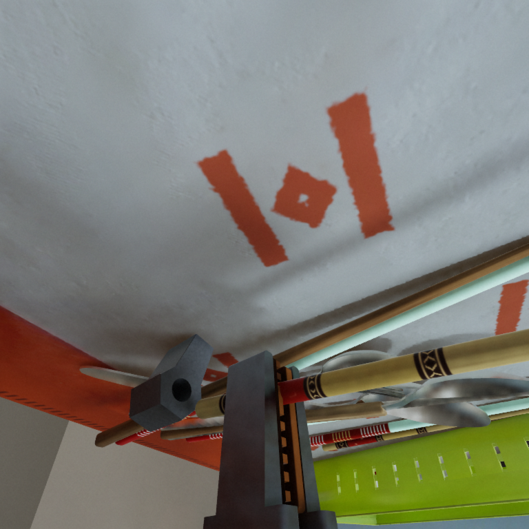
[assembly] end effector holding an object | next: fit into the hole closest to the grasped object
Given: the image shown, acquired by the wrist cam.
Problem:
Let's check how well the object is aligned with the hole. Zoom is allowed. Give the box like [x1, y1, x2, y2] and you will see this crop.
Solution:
[140, 350, 260, 470]
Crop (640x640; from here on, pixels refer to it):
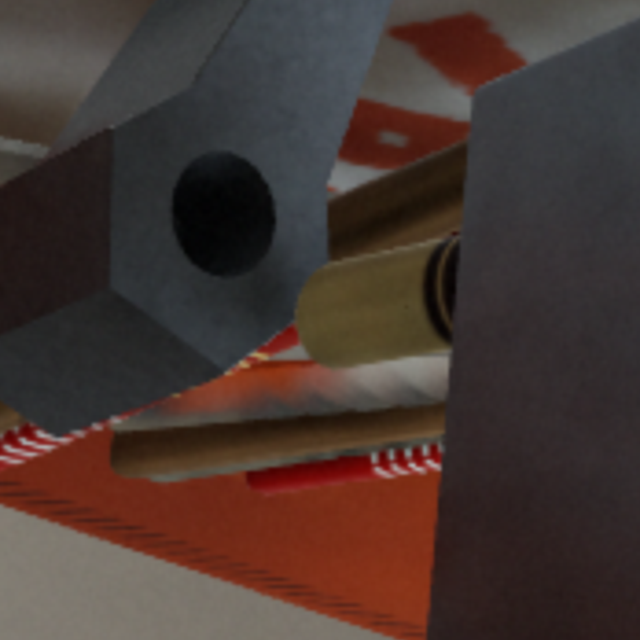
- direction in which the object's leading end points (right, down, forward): [-0.78, 0.36, 0.52]
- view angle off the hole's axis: 37 degrees
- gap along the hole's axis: 5 mm
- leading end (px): (326, 317)
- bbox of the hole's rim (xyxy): [171, 151, 274, 277]
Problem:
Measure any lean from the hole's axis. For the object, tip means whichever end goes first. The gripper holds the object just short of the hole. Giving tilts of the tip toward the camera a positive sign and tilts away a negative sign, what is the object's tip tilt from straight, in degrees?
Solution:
+3°
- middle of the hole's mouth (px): (224, 213)
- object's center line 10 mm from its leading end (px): (432, 296)
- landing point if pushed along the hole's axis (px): (286, 333)
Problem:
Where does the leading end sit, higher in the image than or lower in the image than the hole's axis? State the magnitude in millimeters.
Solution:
lower, 9 mm
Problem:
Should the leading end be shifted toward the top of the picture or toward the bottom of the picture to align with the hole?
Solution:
up
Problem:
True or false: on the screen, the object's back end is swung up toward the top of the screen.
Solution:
False
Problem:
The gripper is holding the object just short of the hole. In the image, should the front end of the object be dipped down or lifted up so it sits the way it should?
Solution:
down
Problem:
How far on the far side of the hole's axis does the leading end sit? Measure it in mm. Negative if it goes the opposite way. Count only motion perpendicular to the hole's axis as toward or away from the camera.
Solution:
2
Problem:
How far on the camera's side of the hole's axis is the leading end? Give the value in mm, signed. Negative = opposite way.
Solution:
-2
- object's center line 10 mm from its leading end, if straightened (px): (421, 281)
